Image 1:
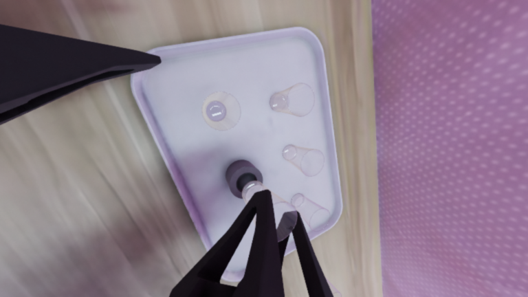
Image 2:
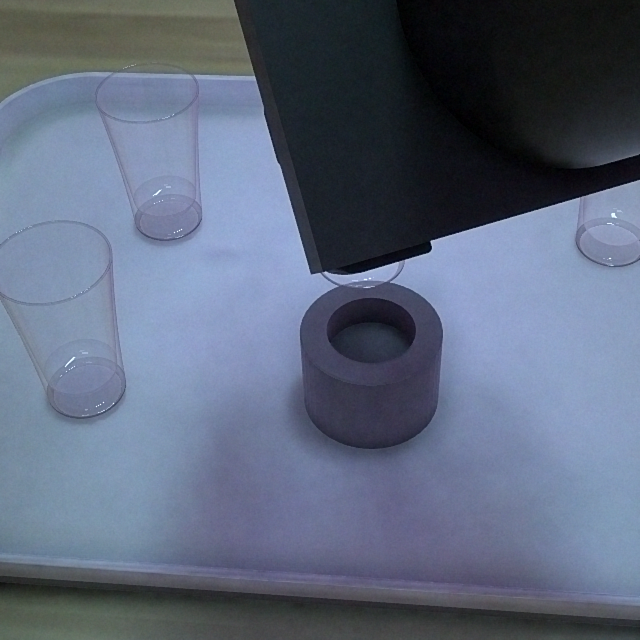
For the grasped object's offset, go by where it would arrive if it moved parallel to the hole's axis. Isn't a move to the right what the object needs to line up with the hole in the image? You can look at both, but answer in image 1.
Yes
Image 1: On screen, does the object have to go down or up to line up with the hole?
Down
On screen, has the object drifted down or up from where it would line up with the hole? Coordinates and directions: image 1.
Up
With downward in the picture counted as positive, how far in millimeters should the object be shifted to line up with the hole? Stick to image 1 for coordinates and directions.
+2.7 mm
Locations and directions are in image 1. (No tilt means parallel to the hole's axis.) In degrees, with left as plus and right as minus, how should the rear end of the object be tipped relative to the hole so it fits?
+2.3°
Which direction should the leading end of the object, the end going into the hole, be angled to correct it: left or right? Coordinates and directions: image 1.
right
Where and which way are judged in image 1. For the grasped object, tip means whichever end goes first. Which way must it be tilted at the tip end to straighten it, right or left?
right
